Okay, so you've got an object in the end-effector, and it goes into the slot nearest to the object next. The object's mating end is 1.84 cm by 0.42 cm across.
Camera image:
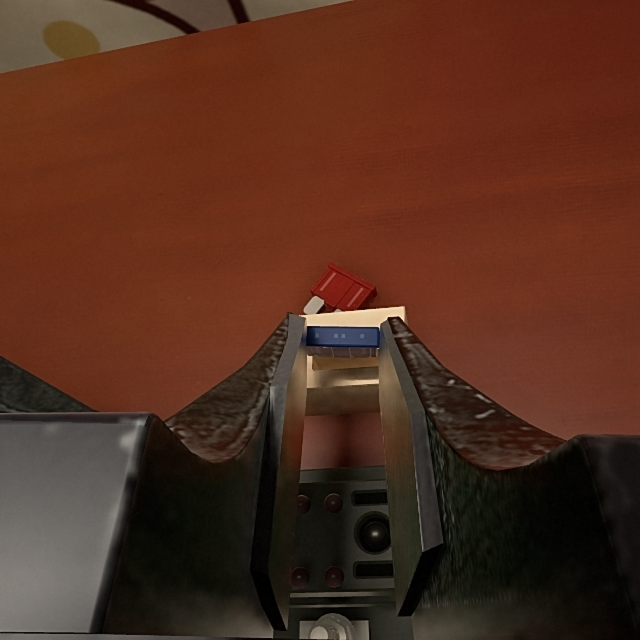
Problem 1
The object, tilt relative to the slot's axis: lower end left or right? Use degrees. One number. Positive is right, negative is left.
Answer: -3
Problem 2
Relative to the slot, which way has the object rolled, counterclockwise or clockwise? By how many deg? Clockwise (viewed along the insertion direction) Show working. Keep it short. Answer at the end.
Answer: Across its lower end, its midline runs from (317, 355) to (369, 356)
Matched to the slot, that would run from (317, 357) to (369, 355)
So it's rolled about 3° clockwise
Answer: clockwise, 3°
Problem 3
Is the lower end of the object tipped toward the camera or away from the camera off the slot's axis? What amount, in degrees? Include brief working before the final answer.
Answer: Lower end at (343, 356)
10 mm back along its center line: (341, 346)
If it were straight, that would be at (336, 340)
The difference has a component of 7.3 px toward the camera
At about 3.38 px/mm, that's 7.3 / 3.38 = 2.2 mm
Its upper end leans asin(2.2 / 10) = 13° that way, so its lower end points away from the camera
Answer: away, 13°
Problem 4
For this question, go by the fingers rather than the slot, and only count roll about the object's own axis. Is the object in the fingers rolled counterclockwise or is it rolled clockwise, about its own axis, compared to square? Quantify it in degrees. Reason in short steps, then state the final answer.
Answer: Across its lower end, its midline runs from (317, 355) to (369, 356)
Square in the fingers, that would run from (317, 356) to (369, 356)
So it's rolled about 1° clockwise
Answer: clockwise, 1°
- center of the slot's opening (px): (346, 359)
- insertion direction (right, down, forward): [0.21, 0.47, 0.86]
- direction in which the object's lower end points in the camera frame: [0.08, 0.31, 0.95]
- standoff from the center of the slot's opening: 2.3 mm
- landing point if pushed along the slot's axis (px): (344, 359)
